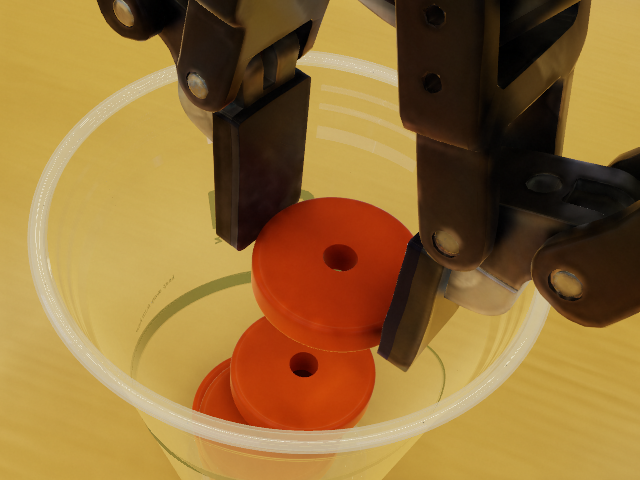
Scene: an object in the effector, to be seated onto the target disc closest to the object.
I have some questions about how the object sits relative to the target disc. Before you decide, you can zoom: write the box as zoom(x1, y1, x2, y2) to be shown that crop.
zoom(180, 150, 510, 480)
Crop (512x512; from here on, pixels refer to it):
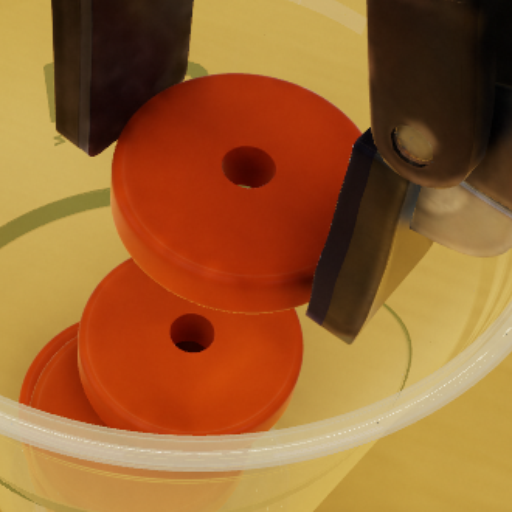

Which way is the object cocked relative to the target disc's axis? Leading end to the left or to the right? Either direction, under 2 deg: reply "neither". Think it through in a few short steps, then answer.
Leading end at (241,206)
10 mm back along its center line: (249,162)
If it were straight, that would be at (248,162)
The difference has a component of 0.6 px to the right
At about 7.23 px/mm, that's 0.6 / 7.23 = 0.1 mm
Its rear end leans asin(0.1 / 10) = 1° that way, so its leading end points to the left
Answer: neither

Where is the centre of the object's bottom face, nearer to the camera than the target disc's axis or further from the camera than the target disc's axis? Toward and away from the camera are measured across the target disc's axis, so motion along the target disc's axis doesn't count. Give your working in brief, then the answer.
Leading end at (241,206), target disc at (192,332)
Gap along the axis ≈ 34.9 mm
Pushed straight on, it lands at (220,331)
Its miss has a component of 5.0 px further from the camera
Scale that way ≈ 5.19 px/mm
Offset = 5.0 / 5.19 = 1.0 mm
Answer: further

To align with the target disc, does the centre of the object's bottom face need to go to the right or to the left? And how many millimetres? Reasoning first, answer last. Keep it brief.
Leading end at (241,206), target disc at (192,332)
Gap along the axis ≈ 34.9 mm
Pushed straight on, it lands at (220,331)
Its miss has a component of 28.2 px to the right
Scale that way ≈ 5.98 px/mm
Offset = 28.2 / 5.98 = 4.7 mm
Answer: left, 4.7 mm
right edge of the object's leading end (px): (371,226)
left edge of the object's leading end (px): (112,186)
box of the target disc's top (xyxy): [80, 241, 303, 435]
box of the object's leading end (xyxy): [111, 109, 371, 318]
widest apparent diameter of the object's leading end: 262 px
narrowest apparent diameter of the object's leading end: 207 px
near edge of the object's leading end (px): (226,316)
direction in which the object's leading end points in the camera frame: [-0.09, 0.65, 0.76]
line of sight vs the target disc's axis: 31 deg
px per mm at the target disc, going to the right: 6.0
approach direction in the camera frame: [-0.08, 0.64, 0.76]
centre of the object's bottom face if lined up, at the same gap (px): (208,206)
